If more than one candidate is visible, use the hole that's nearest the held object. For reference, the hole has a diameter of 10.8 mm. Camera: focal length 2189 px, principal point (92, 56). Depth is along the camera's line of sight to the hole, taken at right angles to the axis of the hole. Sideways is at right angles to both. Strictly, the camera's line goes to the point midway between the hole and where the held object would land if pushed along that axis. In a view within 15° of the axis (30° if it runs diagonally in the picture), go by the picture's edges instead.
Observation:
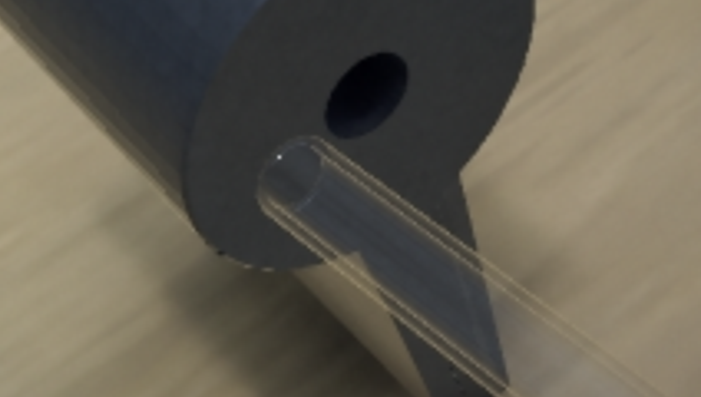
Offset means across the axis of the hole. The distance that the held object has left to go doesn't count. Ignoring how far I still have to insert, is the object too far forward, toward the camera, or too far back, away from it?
It's too far forward.

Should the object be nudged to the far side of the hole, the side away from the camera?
Yes

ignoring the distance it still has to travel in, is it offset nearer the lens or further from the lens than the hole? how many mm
nearer the lens, 3 mm

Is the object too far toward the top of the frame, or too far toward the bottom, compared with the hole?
Too far toward the bottom

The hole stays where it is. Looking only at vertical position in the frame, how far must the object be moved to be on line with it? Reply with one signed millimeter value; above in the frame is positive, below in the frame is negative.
+11 mm

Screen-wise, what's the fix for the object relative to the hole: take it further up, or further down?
Take it further up on the screen.

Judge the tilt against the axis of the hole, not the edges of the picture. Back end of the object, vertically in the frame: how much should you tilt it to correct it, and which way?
5°, down

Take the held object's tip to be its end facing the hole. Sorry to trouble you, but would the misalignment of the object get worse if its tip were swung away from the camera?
Yes
